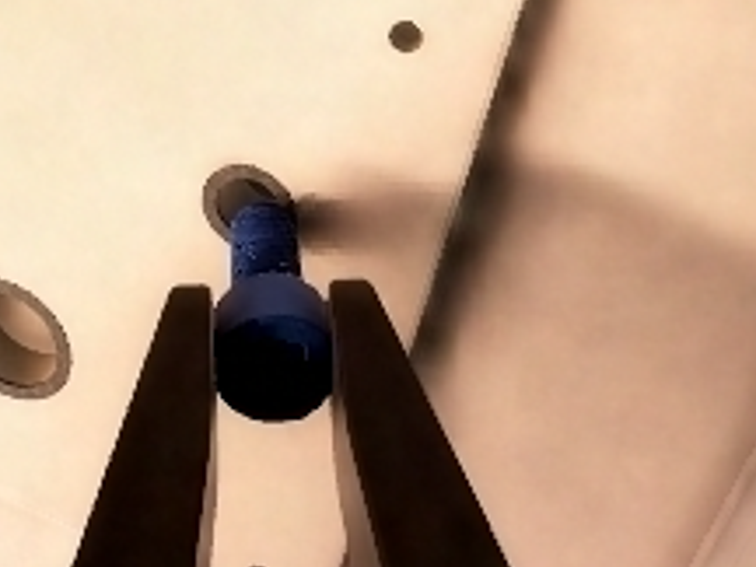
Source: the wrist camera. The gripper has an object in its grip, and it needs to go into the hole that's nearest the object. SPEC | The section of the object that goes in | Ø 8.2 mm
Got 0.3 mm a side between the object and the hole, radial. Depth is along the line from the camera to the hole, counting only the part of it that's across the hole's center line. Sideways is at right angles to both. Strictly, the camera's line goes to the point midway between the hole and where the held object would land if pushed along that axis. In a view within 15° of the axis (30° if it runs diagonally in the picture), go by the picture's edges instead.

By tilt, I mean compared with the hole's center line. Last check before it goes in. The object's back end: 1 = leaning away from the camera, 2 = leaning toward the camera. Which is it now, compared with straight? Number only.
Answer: 2
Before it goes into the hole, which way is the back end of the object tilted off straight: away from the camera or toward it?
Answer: The back end is tilted 14° toward the camera.
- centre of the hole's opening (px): (248, 209)
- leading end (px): (263, 230)
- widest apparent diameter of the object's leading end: 66 px
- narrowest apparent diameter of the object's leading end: 59 px
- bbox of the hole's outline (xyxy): [215, 178, 281, 239]
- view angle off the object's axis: 29°
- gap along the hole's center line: 2.1 mm
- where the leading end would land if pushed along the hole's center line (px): (268, 222)
